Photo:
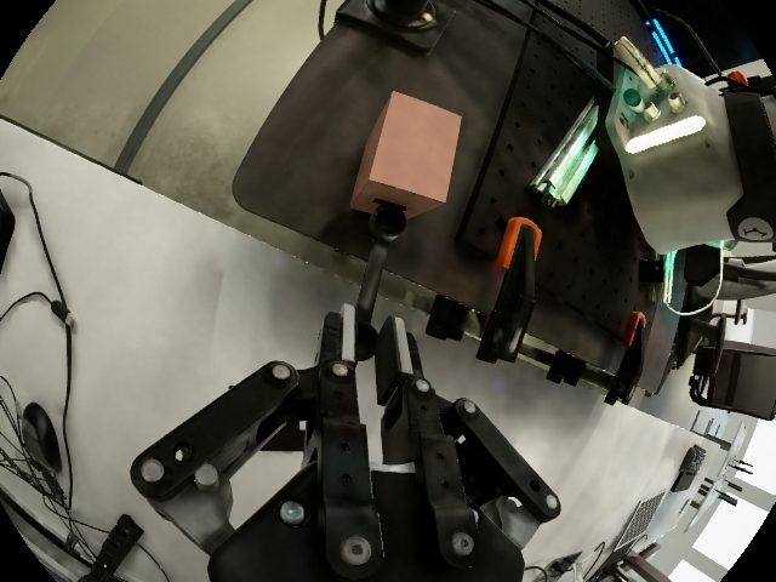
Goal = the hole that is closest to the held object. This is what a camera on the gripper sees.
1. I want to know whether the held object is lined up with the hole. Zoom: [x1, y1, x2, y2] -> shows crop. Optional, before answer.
[290, 150, 470, 330]
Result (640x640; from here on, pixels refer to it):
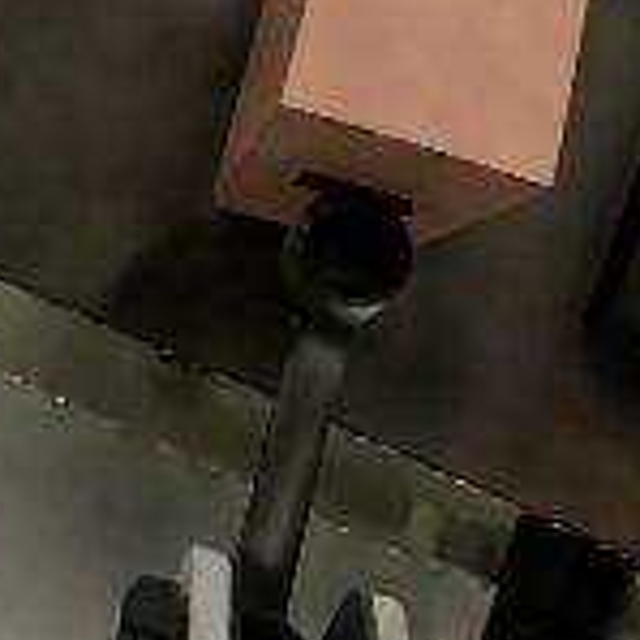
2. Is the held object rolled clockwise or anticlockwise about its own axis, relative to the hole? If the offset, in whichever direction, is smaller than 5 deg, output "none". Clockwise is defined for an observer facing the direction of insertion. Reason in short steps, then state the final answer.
Across its leading end, its midline runs from (329, 192) to (388, 213)
Matched to the hole, that would run from (329, 193) to (388, 213)
So it's rolled about 2° clockwise
=> none
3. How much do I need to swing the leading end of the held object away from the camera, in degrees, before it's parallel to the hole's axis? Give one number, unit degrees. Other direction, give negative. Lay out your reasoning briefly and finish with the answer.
If it were straight, the held object would be seen about 76° from end-on
It's seen about 63° from end-on
Its tail end leans 76 - 63 = 13° nearer to the camera, so its leading end points further from the camera
=> -13
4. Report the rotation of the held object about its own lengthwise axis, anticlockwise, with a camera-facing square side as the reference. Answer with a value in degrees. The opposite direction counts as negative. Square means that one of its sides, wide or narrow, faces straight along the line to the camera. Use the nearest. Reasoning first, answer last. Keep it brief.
Across its leading end, its midline runs from (329, 192) to (388, 213)
Square to the camera, that would run from (327, 196) to (390, 210)
So it's rolled about 14° clockwise
=> -14
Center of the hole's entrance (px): (360, 194)
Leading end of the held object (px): (359, 203)
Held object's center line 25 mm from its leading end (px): (324, 351)
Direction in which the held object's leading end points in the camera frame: [0.21, -0.96, 0.21]
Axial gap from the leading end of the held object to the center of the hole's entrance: 1.5 mm
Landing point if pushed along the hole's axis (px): (361, 194)
